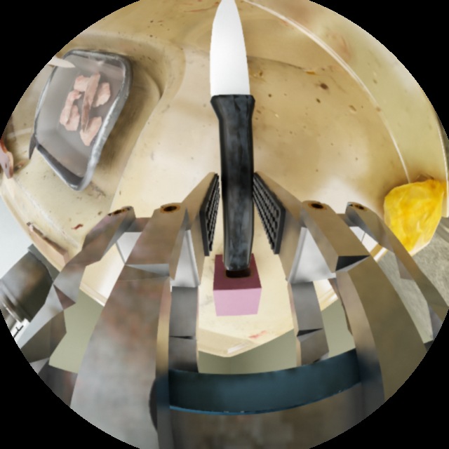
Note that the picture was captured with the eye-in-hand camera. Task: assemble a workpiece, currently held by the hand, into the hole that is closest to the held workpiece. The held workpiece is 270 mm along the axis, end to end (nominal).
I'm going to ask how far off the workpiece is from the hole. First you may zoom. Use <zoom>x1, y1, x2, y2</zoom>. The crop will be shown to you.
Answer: <zoom>140, 170, 320, 350</zoom>
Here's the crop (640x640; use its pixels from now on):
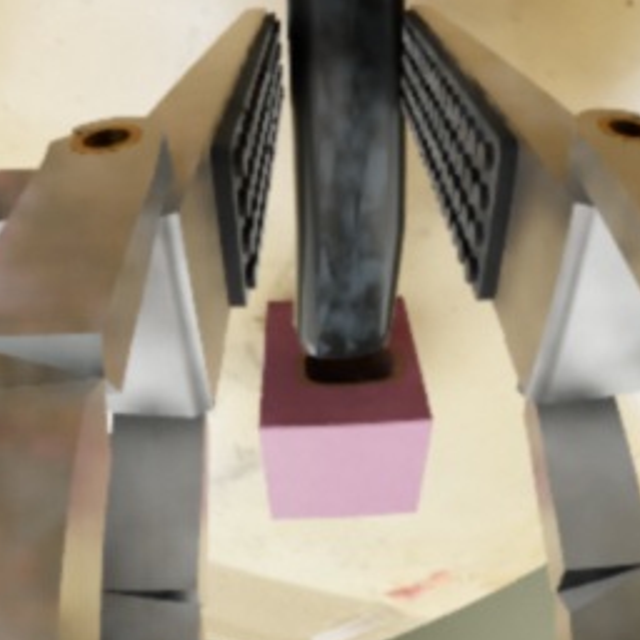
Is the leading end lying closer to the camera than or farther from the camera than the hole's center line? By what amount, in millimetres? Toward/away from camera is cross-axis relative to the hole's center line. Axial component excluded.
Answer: closer, 4 mm
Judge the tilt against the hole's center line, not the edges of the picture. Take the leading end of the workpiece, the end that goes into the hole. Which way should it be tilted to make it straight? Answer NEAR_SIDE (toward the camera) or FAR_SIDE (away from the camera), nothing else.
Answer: NEAR_SIDE
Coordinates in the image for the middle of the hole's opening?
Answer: (350, 364)
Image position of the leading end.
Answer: (342, 348)
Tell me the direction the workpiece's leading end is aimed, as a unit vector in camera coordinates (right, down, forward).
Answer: [0.04, 0.88, 0.47]
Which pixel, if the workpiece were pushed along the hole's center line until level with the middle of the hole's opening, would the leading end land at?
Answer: (342, 374)
